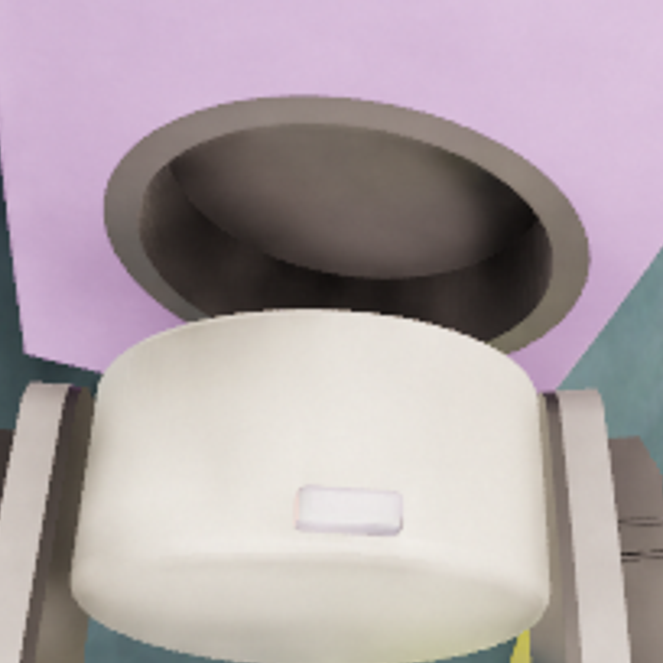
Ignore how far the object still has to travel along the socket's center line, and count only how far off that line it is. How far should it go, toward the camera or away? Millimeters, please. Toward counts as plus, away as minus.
-4 mm

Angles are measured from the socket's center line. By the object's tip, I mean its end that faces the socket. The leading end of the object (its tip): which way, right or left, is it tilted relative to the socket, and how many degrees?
Left, 7°
